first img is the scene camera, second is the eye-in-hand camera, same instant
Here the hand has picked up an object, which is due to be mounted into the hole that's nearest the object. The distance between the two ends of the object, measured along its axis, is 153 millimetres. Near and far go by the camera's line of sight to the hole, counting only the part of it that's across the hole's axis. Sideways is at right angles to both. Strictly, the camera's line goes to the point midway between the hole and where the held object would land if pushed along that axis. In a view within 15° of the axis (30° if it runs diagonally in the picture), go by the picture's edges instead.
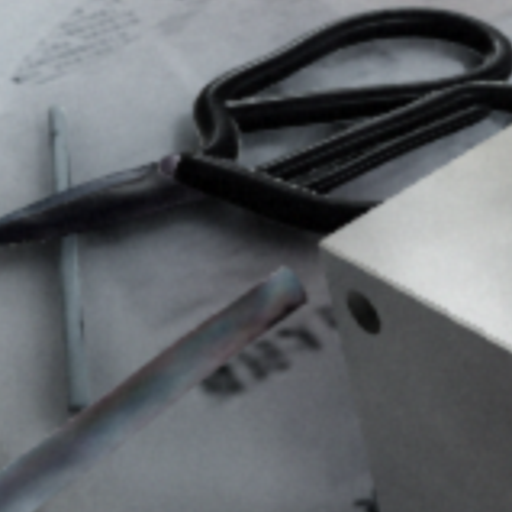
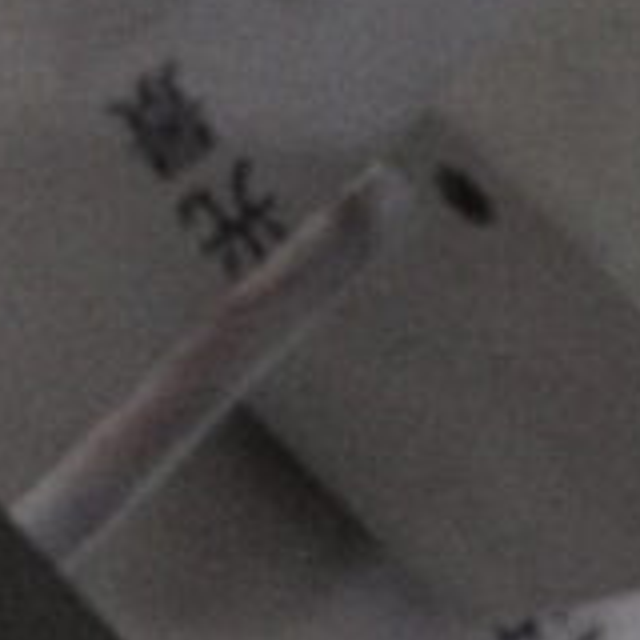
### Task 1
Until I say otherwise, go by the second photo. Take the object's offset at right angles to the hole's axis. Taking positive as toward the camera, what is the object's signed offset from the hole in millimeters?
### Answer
+5.9 mm
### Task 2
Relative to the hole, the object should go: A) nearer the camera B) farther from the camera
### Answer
B
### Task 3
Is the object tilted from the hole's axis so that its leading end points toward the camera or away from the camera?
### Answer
Toward
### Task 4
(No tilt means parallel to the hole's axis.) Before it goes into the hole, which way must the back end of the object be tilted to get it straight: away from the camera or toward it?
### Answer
The back end must be tilted 6° toward the camera.
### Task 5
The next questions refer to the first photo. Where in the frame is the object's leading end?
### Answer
(295, 284)
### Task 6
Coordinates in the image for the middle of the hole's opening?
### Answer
(363, 312)
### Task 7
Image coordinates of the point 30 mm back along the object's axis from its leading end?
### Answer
(64, 457)
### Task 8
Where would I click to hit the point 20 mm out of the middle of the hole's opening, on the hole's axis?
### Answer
(220, 407)
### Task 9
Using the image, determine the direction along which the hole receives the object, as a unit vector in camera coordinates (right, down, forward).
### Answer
[0.75, -0.52, 0.41]
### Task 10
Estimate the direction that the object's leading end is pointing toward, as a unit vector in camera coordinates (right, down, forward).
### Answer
[0.72, -0.59, 0.35]
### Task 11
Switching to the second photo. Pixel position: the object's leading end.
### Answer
(400, 189)
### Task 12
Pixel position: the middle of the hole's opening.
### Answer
(463, 195)
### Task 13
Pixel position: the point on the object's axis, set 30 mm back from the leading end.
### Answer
(88, 495)
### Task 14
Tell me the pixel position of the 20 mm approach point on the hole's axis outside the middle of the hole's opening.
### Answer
(274, 382)
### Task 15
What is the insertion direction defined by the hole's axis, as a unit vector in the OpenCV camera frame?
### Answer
[0.72, -0.64, 0.25]
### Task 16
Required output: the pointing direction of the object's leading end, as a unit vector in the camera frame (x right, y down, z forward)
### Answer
[0.72, -0.67, 0.16]
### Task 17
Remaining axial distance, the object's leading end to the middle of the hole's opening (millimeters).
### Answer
5.7 mm
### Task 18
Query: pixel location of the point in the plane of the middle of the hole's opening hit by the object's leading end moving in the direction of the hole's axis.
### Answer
(455, 135)
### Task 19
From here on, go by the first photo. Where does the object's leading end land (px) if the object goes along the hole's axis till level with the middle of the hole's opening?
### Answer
(335, 259)
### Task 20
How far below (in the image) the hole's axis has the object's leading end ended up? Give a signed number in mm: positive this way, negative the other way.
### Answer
-6.7
